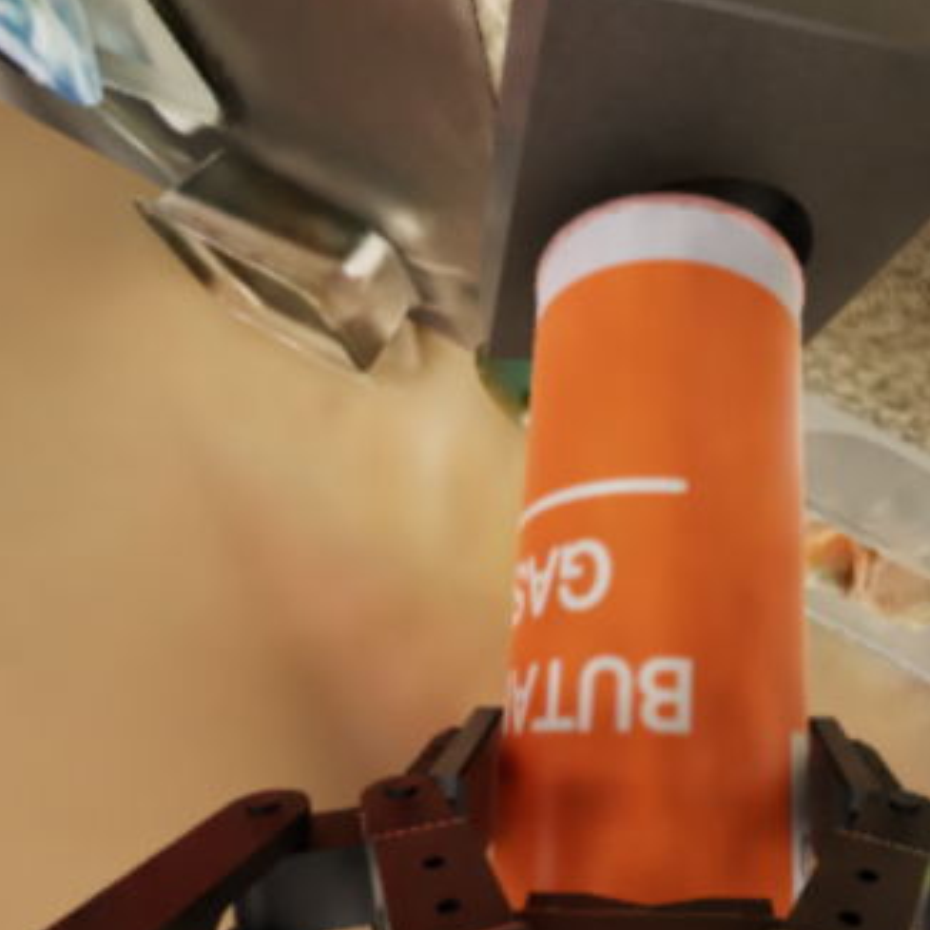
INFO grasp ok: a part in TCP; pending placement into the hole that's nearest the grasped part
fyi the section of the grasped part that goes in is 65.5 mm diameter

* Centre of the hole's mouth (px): (689, 269)
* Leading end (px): (669, 299)
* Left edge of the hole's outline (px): (570, 292)
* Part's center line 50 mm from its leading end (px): (663, 484)
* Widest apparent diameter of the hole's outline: 251 px
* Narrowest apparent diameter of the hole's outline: 150 px
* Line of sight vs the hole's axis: 58 deg
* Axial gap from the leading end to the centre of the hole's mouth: 16.6 mm
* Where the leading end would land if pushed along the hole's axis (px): (660, 237)

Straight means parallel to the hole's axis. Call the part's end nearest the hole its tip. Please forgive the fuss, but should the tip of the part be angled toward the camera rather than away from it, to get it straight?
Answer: Yes

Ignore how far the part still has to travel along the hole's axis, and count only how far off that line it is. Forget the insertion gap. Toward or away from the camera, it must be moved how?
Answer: Away from the camera

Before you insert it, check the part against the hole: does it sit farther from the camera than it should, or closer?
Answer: Closer

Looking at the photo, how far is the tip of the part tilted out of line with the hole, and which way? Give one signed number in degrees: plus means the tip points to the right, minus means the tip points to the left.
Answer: 8°

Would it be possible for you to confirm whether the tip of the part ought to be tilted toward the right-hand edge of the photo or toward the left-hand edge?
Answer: It ought to be tilted toward the left-hand edge.
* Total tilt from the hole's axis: 12 deg
